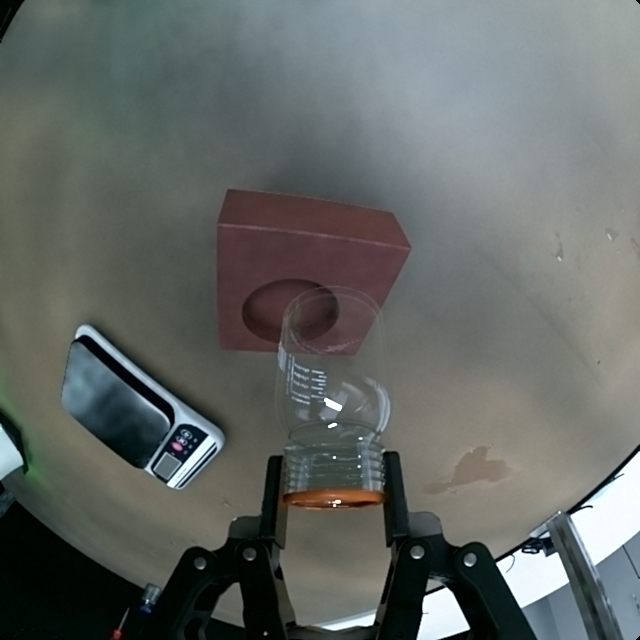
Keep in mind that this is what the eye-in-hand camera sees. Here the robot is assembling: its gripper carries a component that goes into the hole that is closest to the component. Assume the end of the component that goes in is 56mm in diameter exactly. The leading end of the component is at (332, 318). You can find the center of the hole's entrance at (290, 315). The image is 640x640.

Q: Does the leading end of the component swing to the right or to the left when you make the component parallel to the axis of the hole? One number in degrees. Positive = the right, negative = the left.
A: -7
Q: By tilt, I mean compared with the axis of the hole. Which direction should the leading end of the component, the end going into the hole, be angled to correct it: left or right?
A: left
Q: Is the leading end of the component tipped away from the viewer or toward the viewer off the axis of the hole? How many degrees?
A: 1° away
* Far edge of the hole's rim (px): (296, 343)
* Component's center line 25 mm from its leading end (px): (333, 355)
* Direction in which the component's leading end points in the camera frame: [0.01, -0.76, 0.65]
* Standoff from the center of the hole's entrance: 5.2 mm
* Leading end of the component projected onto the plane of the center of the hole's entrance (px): (331, 311)
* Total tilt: 7°
